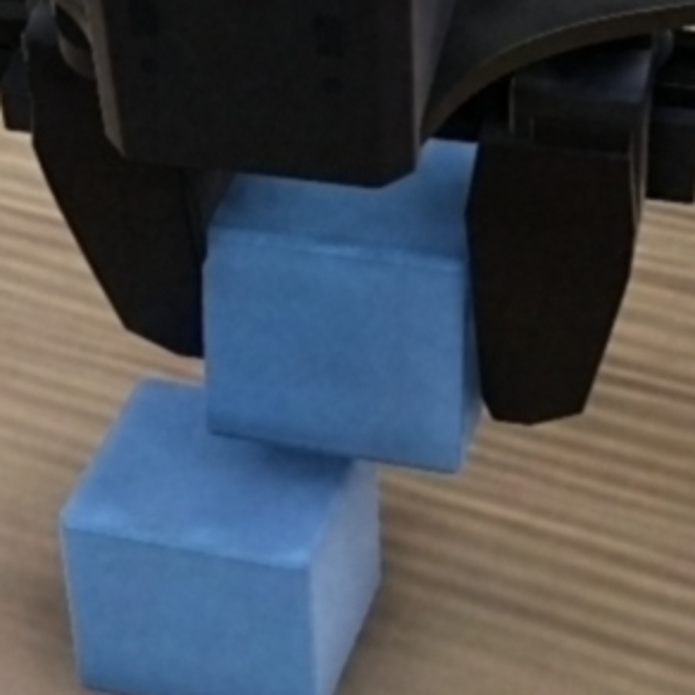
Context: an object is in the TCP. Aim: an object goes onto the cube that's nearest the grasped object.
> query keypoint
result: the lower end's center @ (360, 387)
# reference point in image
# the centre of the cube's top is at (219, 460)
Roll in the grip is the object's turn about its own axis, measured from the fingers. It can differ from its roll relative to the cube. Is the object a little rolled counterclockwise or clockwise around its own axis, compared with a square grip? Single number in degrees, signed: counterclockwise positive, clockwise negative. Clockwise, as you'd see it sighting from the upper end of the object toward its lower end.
-3
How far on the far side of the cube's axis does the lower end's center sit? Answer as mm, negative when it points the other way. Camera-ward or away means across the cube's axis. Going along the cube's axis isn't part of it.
7.7
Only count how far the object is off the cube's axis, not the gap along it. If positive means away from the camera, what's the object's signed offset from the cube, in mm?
+7.7 mm
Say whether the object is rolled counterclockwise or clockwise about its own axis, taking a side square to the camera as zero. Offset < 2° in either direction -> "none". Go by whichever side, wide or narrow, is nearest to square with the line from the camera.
Clockwise
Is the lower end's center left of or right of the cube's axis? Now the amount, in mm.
Right, 16.4 mm
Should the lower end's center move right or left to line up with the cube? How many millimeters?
Left, 16.4 mm
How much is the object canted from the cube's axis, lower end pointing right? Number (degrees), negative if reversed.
-1
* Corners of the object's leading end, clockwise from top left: (273, 306), (511, 342), (457, 478), (201, 434)
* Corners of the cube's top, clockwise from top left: (140, 369), (377, 408), (308, 562), (53, 514)
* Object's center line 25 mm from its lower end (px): (362, 199)
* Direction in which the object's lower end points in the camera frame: [0.05, 0.87, 0.48]
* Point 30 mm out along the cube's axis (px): (209, 239)
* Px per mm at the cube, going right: 8.7
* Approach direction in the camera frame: [0.07, 0.86, 0.51]
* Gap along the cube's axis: 4.3 mm
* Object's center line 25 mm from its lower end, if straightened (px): (358, 203)
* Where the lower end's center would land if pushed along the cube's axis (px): (360, 417)
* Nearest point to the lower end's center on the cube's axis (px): (217, 429)
